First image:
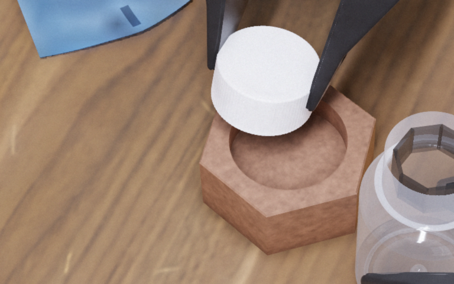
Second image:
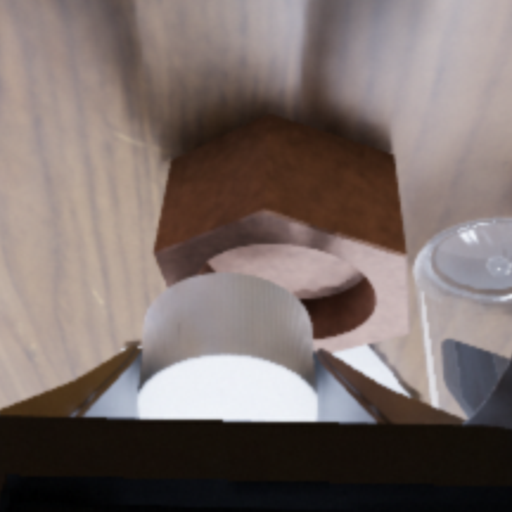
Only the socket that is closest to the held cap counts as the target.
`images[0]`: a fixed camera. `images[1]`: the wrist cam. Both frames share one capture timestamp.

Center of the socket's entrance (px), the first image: [288, 139]
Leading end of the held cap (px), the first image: [262, 97]
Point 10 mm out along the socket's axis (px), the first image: [288, 123]
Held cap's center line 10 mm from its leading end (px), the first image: [266, 77]
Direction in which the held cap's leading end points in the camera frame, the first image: [-0.12, 0.65, 0.75]
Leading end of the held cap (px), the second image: [227, 330]
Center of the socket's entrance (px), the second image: [284, 295]
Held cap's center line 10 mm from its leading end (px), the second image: [227, 375]
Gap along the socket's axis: 12.2 mm
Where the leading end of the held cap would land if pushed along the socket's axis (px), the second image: [232, 277]
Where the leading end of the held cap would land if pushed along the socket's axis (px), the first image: [263, 116]
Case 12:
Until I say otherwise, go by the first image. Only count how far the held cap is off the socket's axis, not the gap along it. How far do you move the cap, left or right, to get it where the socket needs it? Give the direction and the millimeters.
8.9 mm right
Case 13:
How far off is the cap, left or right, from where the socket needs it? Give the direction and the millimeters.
8.9 mm left
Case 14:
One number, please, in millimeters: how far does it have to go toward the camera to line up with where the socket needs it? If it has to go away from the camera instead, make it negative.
+10.4 mm
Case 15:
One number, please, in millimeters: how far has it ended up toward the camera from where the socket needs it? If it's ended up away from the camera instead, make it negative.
-10.4 mm
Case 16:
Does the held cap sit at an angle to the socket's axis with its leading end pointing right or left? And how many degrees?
9° left
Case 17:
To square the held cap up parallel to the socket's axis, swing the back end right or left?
Left
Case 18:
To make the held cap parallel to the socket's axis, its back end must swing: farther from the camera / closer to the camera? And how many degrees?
7° closer
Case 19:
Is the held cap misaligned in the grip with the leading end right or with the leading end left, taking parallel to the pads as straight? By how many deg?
0°
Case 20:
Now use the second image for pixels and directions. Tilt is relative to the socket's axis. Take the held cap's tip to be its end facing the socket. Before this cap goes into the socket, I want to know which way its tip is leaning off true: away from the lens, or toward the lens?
Away from the lens
